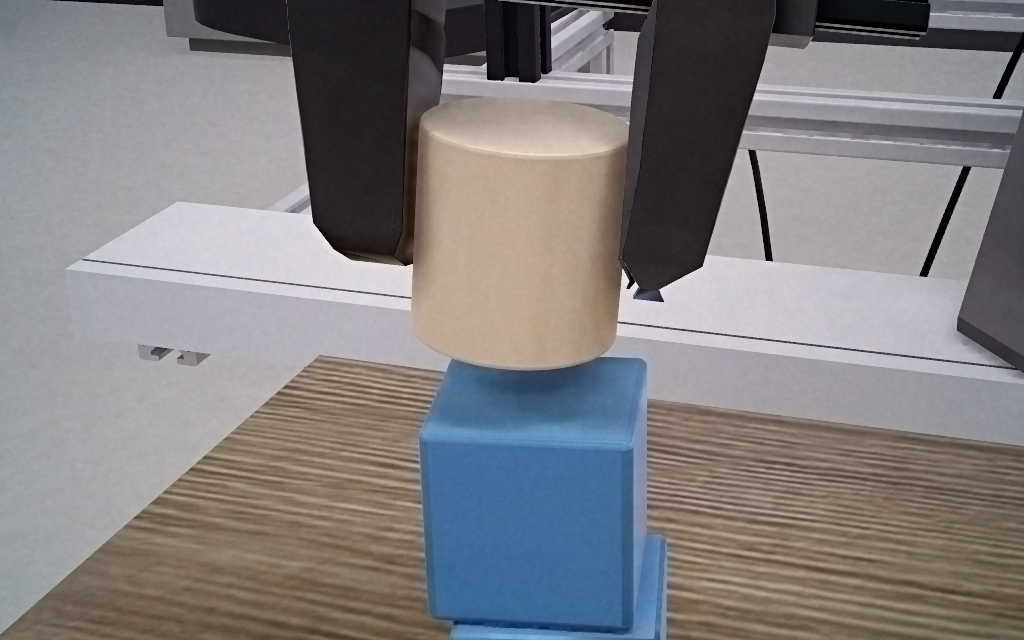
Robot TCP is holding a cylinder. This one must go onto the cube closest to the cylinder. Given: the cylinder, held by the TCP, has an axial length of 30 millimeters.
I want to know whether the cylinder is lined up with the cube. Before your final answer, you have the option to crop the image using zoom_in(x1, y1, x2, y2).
zoom_in(290, 80, 830, 620)
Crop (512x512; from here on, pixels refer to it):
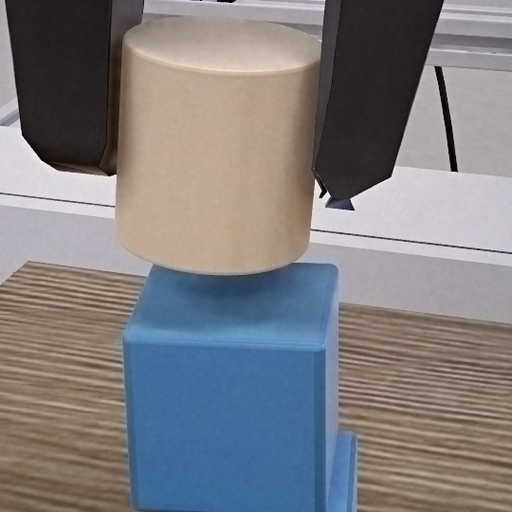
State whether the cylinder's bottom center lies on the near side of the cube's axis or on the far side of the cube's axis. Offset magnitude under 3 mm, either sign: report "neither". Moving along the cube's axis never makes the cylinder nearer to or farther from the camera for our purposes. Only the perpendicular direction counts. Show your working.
Bottom at [211, 237], cube at [234, 297]
Gap along the axis ≈ 9.1 mm
Pushed straight on, it lands at [213, 293]
Its miss has a component of 4.2 px to the far side
Scale that way ≈ 2.86 px/mm
Offset = 4.2 / 2.86 = 1.5 mm
Answer: neither
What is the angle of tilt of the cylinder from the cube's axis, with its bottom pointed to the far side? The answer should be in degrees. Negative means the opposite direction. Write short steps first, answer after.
Bottom at [211, 237]
20 mm back along its center line: [220, 107]
If it were straight, that would be at [207, 108]
The difference has a component of 0.6 px to the far side
At about 2.23 px/mm, that's 0.6 / 2.23 = 0.3 mm
Its top leans asin(0.3 / 20) = 1° that way, so its bottom points to the near side
Answer: -1
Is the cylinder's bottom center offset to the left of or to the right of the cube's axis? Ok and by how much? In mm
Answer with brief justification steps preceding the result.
Bottom at [211, 237], cube at [234, 297]
Gap along the axis ≈ 9.1 mm
Pushed straight on, it lands at [213, 293]
Its miss has a component of 20.7 px left
Scale that way ≈ 6.7 px/mm
Offset = 20.7 / 6.7 = 3.1 mm
Answer: Left, 3.1 mm
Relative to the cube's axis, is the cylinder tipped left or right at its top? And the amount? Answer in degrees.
Right, 5°
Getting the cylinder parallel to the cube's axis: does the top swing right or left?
Left
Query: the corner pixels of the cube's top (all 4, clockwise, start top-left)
[154, 254], [340, 261], [325, 345], [117, 336]
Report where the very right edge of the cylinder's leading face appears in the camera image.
[308, 242]
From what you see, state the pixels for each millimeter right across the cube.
6.7
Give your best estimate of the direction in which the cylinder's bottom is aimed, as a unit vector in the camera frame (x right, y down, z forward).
[-0.06, 0.93, 0.37]
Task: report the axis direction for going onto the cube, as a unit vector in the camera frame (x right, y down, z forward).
[0.03, 0.92, 0.39]
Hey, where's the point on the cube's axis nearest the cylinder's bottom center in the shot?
[232, 240]
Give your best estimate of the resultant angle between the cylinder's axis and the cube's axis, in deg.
5°
